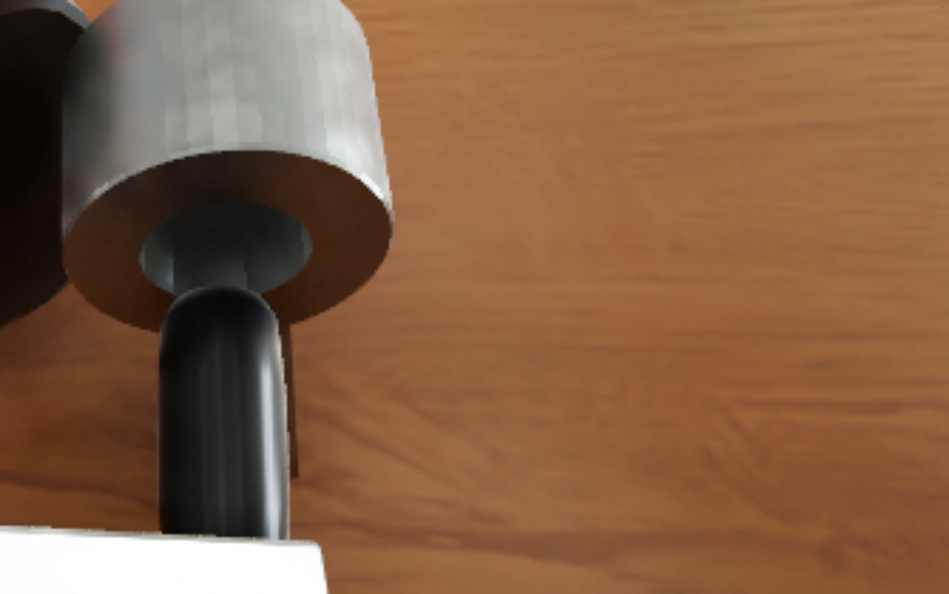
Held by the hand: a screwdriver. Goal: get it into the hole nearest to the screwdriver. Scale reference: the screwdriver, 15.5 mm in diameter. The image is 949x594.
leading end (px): (218, 301)
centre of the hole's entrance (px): (225, 254)
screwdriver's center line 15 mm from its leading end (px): (220, 409)
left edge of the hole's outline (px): (139, 262)
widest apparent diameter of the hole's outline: 173 px
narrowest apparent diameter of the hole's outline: 97 px
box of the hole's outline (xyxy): [139, 202, 312, 301]
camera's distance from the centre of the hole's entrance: 14.5 cm
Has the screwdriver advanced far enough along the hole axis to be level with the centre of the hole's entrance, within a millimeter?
yes
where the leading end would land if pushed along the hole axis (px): (218, 299)
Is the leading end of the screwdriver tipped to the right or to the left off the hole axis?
right
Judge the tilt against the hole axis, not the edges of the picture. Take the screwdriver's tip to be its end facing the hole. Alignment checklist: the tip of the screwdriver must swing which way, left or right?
left
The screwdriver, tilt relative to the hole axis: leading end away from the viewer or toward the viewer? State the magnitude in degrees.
2 degrees toward
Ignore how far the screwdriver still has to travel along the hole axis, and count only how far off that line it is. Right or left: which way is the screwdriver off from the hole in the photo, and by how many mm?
Left, 1 mm
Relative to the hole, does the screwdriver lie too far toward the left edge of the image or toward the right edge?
It lies too far toward the left edge.
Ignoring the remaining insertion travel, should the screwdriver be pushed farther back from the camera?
No.
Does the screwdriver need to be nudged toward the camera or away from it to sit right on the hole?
Toward it
